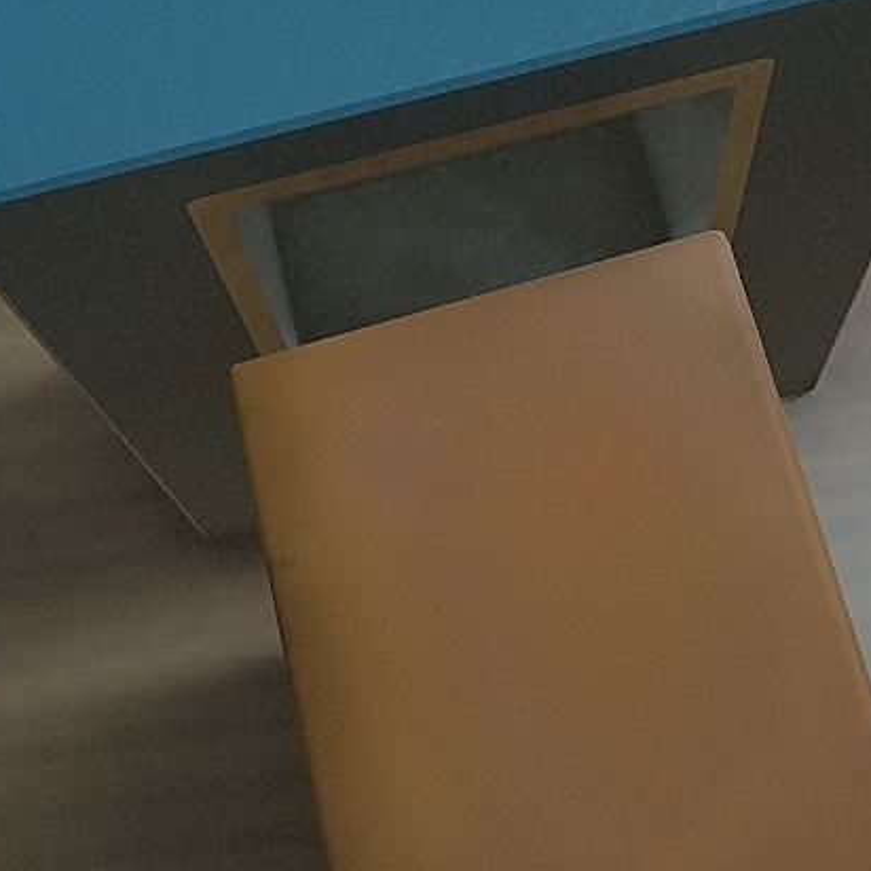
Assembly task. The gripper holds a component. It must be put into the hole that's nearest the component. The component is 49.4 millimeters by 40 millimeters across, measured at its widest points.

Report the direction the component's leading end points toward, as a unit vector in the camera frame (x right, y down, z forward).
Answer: [-0.22, -0.90, 0.38]
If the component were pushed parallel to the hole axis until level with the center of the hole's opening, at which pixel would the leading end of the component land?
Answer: (477, 258)
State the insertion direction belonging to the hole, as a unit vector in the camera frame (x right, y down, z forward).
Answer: [-0.22, -0.90, 0.38]
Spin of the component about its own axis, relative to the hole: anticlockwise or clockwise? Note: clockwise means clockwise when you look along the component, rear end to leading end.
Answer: anticlockwise
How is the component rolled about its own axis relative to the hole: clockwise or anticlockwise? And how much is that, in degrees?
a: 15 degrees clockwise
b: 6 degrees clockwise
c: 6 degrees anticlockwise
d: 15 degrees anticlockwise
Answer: c
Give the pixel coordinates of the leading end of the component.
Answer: (510, 380)
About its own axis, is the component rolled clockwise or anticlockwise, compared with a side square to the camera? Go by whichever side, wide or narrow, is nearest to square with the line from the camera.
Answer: anticlockwise
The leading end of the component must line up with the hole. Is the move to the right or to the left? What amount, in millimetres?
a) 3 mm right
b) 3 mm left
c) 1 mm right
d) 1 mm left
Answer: c
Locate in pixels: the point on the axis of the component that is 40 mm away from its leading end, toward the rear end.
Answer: (630, 836)
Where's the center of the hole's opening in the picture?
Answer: (493, 264)
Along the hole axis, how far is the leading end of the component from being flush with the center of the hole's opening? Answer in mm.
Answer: 12 mm
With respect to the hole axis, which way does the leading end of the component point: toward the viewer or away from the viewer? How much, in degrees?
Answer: 0 degrees
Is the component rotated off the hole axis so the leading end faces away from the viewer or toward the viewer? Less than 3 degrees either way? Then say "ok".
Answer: ok
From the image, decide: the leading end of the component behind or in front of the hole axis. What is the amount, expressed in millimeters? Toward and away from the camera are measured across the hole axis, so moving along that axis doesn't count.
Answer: in front, 3 mm
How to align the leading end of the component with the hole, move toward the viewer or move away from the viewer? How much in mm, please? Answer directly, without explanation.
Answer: away, 3 mm
